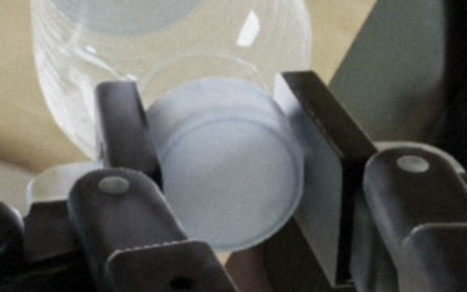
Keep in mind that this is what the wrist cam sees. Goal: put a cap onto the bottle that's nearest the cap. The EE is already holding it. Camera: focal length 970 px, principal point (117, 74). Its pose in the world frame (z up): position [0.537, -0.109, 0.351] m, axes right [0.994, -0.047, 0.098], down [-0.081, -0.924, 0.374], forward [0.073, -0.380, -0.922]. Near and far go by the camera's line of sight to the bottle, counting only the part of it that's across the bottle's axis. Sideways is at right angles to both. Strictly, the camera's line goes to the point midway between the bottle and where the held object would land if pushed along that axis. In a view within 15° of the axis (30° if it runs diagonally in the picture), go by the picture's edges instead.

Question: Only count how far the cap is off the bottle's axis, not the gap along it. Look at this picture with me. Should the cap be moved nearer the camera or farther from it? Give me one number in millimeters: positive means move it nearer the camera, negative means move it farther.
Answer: -2.2 mm
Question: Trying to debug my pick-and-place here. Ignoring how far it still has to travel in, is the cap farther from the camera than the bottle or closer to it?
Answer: Closer
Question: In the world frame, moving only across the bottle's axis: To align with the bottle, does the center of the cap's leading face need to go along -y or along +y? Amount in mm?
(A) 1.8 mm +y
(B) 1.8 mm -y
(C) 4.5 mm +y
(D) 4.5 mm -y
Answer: B
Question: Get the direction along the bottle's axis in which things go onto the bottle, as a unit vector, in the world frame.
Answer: [0.00, 0.00, -1.00]
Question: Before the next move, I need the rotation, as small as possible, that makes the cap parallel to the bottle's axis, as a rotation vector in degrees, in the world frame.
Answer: [0, 0, 0]
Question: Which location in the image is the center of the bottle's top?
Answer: (201, 117)
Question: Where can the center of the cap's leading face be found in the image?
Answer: (211, 151)
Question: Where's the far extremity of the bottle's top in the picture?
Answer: (225, 176)
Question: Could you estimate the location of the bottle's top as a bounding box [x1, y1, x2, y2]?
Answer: [129, 49, 271, 181]
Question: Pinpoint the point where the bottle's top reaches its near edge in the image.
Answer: (174, 55)
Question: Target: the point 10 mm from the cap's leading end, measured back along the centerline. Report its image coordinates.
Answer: (222, 179)
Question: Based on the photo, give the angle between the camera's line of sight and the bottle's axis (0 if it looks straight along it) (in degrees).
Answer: 26.8 deg
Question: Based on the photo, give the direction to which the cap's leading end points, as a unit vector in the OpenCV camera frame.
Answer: [-0.10, -0.37, 0.92]
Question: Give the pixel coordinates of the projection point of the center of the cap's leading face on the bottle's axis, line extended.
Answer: (219, 160)
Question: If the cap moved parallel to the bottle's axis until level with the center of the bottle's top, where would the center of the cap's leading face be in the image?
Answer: (193, 109)
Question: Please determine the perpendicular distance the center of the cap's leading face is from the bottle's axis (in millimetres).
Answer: 2.3 mm
